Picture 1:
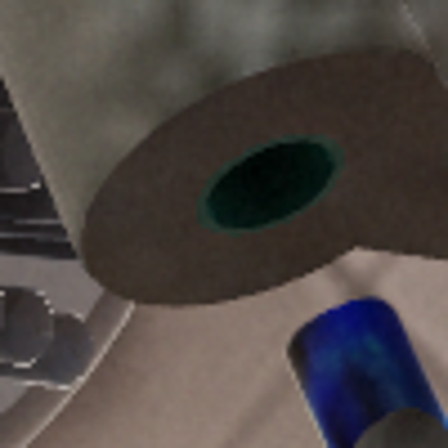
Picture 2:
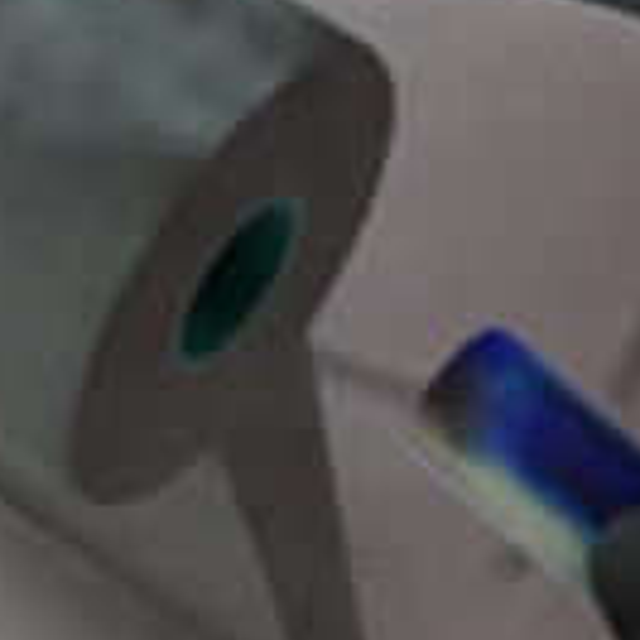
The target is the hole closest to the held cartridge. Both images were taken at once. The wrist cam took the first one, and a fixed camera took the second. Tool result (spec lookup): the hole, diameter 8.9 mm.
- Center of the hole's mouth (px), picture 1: (271, 185)
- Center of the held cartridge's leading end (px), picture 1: (335, 323)
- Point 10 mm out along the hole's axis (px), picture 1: (330, 309)
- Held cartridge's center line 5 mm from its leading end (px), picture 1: (368, 393)
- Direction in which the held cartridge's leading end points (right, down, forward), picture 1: [-0.40, -0.82, 0.41]
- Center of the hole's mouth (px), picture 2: (237, 281)
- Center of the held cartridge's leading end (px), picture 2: (445, 379)
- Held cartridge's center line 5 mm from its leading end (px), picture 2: (525, 446)
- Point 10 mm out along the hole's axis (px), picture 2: (400, 387)
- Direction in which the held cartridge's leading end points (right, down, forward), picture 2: [-0.74, -0.62, 0.27]
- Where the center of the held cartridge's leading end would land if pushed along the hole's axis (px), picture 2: (246, 251)
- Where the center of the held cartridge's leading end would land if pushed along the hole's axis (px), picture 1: (263, 171)

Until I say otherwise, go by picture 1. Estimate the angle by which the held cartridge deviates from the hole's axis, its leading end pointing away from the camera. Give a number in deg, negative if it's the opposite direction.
-9

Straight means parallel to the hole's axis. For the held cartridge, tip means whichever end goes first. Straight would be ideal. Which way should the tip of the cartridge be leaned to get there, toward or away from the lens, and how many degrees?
Away from the lens, 9°

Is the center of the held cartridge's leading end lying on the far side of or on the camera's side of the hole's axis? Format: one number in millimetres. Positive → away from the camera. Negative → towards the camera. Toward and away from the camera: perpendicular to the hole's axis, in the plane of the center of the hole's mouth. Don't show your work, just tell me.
-2
